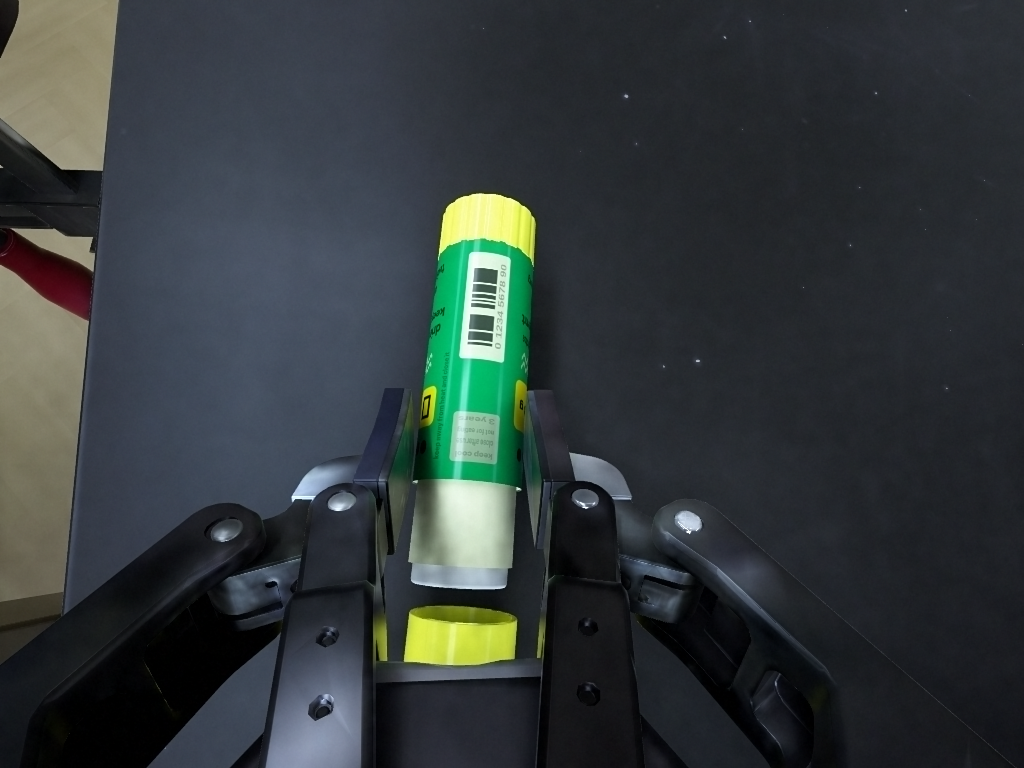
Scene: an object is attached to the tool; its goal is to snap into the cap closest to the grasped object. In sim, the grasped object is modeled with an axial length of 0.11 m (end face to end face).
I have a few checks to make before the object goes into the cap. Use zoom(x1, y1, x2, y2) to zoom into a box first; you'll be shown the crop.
zoom(280, 220, 750, 690)
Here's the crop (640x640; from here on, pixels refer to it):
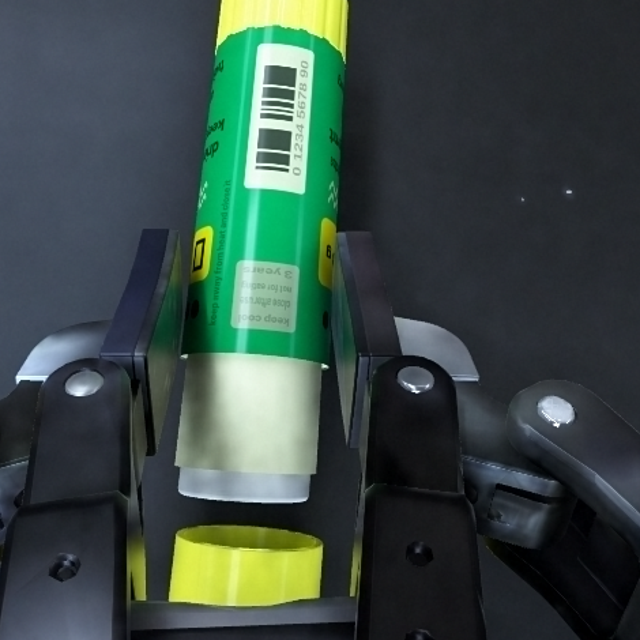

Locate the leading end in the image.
(243, 496)

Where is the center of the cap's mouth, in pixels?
(250, 536)

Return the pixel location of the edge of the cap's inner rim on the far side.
(250, 526)

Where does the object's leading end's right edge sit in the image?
(308, 500)

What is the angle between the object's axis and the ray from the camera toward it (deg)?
86 degrees

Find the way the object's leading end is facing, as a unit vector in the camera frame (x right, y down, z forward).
[-0.06, 0.95, -0.31]

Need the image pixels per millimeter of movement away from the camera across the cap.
0.8

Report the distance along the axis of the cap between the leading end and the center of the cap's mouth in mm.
9 mm

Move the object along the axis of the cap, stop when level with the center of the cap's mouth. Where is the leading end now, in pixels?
(238, 550)

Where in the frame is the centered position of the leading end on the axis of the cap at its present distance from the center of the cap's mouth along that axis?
(254, 489)

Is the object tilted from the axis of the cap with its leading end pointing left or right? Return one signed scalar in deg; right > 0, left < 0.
1

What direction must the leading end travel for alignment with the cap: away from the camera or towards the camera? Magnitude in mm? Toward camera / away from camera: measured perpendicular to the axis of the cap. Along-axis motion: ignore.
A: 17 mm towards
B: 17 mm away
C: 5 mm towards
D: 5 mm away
B

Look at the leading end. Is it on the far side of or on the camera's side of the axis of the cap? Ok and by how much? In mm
Camera's side, 17 mm

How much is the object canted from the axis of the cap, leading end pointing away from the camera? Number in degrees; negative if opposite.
-2

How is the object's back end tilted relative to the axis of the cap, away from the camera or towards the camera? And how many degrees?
Away, 2 degrees
